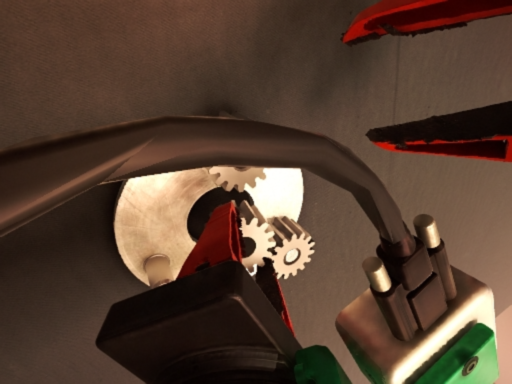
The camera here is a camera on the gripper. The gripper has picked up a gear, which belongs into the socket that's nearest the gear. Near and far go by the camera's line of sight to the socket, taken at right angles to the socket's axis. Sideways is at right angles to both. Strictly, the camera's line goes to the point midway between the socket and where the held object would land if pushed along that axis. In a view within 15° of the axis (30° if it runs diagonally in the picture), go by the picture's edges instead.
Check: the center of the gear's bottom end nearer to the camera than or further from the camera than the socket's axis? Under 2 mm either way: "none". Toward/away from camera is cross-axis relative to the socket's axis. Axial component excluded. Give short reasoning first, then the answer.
Leading end at x=234, y=227, socket at x=222, y=218
Gap along the axis ≈ 9.5 mm
Pushed straight in, it lands at x=229, y=220
Its miss has a component of 5.7 px further from the camera
Scale that way ≈ 1.1 px/mm
Offset = 5.7 / 1.1 = 5.2 mm
Answer: further
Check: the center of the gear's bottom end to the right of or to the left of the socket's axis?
right
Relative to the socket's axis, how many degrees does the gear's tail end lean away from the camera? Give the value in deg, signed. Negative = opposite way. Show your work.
If it were straight, the gear would be seen about 41° from end-on
It's seen about 32° from end-on
Its tail end leans 41 - 32 = 9° nearer to the camera, so its leading end points further from the camera
Answer: -9
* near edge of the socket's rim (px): x=204, y=193
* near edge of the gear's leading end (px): x=218, y=205
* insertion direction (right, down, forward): [-0.45, -0.43, 0.78]
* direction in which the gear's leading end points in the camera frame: [-0.29, -0.37, 0.88]
